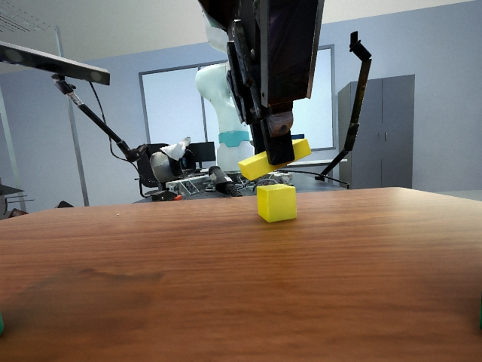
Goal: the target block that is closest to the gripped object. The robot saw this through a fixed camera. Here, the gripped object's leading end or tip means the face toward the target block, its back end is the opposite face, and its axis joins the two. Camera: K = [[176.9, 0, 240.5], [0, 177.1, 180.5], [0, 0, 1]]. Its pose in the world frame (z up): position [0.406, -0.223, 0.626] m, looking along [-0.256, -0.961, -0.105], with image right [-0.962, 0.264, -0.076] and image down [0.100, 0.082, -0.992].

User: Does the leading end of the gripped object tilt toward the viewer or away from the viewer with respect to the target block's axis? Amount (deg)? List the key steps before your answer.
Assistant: If it were straight, the gripped object would be seen about 88° from end-on
It's seen about 77° from end-on
Its back end leans 88 - 77 = 11° toward the viewer, so its leading end points away from the viewer
Final answer: 11° away

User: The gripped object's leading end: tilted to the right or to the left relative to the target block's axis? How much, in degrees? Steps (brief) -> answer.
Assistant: Leading end at (275, 165)
10 mm back along its center line: (272, 155)
If it were straight, that would be at (275, 154)
The difference has a component of 2.9 px to the left
At about 1.1 px/mm, that's 2.9 / 1.1 = 2.6 mm
Its back end leans asin(2.6 / 10) = 15° that way, so its leading end points to the right
Final answer: 15° right

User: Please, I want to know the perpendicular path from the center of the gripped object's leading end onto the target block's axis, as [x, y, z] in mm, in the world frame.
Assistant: [-0.6, -5.1, 0.0]

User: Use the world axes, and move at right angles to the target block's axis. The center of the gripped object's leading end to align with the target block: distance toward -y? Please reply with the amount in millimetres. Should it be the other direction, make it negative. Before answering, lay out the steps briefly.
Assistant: Move to the right ≈ -1.7 mm, along [-0.90, 0.44, 0.00]
Move away from the viewer ≈ 4.8 mm, along [-0.44, -0.90, 0.00]
y: -1.7 × 0.44 + 4.8 × -0.9 = -5.1 mm
Final answer: +5.1

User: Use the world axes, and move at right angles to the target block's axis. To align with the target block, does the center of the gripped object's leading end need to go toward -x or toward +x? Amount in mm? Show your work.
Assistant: Move to the right ≈ -1.7 mm, along [-0.90, 0.44, 0.00]
Move away from the viewer ≈ 4.8 mm, along [-0.44, -0.90, 0.00]
x: -1.7 × -0.9 + 4.8 × -0.44 = -0.6 mm
Final answer: 0.6 mm -x

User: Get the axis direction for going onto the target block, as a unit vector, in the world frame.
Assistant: [0.00, 0.00, -1.00]

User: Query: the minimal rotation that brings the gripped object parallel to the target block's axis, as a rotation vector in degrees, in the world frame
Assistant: [4, -19, 0]

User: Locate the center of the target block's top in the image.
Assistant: (274, 186)

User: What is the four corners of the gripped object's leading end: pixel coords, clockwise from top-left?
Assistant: (242, 176), (295, 153), (312, 153), (250, 181)

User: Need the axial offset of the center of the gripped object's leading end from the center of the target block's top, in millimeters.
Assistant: 20.1

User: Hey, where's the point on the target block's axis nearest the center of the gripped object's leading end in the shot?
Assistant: (273, 165)
